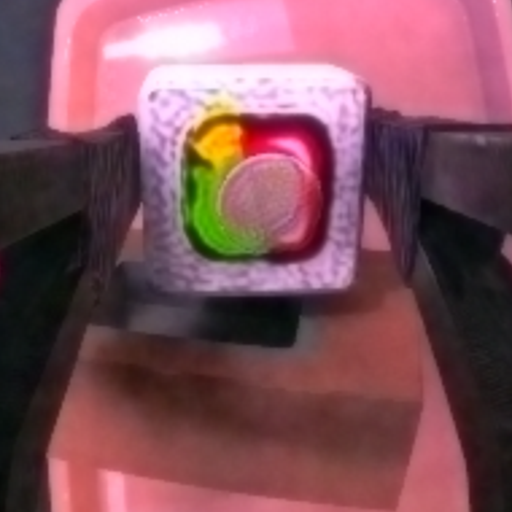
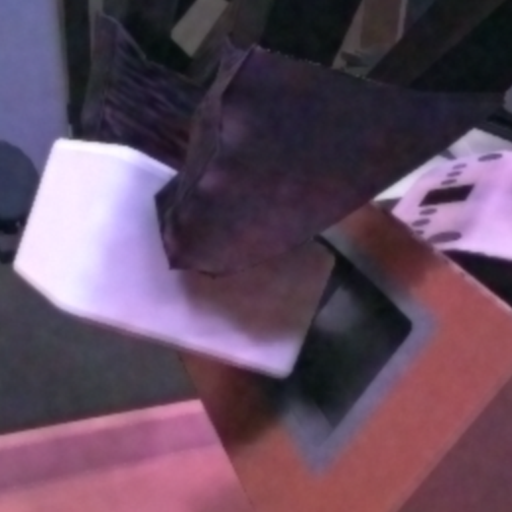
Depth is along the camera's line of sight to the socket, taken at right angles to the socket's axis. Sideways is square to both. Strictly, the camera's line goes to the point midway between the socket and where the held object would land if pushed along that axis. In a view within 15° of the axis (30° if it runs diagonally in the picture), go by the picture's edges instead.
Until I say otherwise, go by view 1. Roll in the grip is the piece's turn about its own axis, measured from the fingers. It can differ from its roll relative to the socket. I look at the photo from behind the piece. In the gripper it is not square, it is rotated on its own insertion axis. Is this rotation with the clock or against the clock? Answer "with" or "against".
against
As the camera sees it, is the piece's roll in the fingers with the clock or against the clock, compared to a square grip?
against the clock
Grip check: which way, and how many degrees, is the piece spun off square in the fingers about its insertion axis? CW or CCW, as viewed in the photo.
CCW 6°
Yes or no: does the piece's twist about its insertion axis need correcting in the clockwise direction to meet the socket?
Yes
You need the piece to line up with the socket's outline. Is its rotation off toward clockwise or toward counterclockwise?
It's off toward counterclockwise.
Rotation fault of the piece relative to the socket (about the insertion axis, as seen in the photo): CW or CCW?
CCW
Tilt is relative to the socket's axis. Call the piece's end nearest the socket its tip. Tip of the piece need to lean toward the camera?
No
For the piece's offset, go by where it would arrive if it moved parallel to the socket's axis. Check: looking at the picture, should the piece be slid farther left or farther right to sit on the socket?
Farther left
